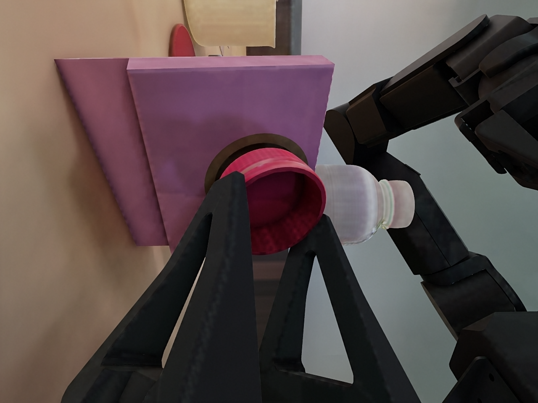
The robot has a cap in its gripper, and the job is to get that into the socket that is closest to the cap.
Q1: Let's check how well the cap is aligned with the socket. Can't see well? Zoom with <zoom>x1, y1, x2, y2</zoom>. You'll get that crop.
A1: <zoom>150, 20, 370, 240</zoom>
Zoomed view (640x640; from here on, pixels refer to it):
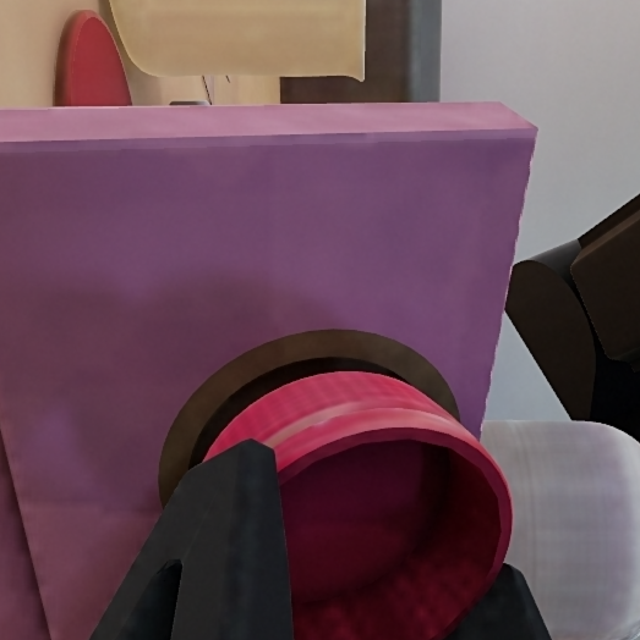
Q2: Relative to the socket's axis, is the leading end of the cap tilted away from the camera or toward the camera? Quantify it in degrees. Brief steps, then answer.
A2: Leading end at [324, 492]
10 mm back along its center line: [347, 533]
If it were straight, that would be at [343, 537]
The difference has a component of 1.9 px toward the camera
At about 5.35 px/mm, that's 1.9 / 5.35 = 0.4 mm
Its rear end leans asin(0.4 / 10) = 2° that way, so its leading end points away from the camera
So: Away, 2 degrees
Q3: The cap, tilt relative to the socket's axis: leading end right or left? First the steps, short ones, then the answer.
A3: Leading end at [324, 492]
10 mm back along its center line: [347, 533]
If it were straight, that would be at [343, 537]
The difference has a component of 5.8 px right
At about 7.44 px/mm, that's 5.8 / 7.44 = 0.8 mm
Its rear end leans asin(0.8 / 10) = 5° that way, so its leading end points left
So: Left
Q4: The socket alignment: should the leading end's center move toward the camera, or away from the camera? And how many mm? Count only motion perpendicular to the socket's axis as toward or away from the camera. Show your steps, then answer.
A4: Leading end at [324, 492], socket at [315, 470]
Gap along the axis ≈ 18.0 mm
Pushed straight in, it lands at [295, 424]
Its miss has a component of 50.8 px toward the camera
Scale that way ≈ 4.9 px/mm
Offset = 50.8 / 4.9 = 10.4 mm
So: Away, 10.4 mm
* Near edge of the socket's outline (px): [273, 369]
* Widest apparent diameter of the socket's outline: 256 px
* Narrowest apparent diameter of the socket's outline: 198 px
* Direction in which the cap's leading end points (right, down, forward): [-0.33, -0.58, 0.75]
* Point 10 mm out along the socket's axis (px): [331, 507]
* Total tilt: 5 degrees
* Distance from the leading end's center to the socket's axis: 10.4 mm
